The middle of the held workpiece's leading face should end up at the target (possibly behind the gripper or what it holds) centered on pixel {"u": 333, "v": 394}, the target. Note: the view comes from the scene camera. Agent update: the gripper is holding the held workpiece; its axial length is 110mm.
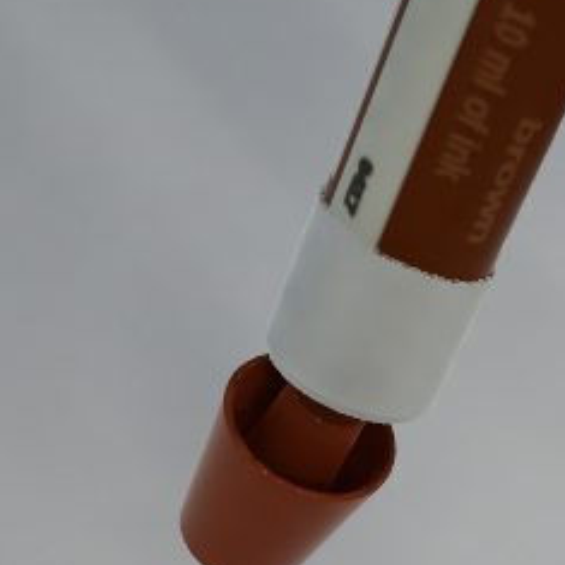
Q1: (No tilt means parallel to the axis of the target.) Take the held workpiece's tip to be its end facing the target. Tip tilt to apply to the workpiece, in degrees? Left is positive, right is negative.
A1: +9°
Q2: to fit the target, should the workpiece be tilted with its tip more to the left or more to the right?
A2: left
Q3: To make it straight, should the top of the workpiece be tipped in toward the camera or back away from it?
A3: It should be tipped 18 degrees in toward the camera.
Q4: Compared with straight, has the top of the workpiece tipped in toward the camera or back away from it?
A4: It has tipped 18 degrees back away from the camera.
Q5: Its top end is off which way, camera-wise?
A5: Away from the camera.
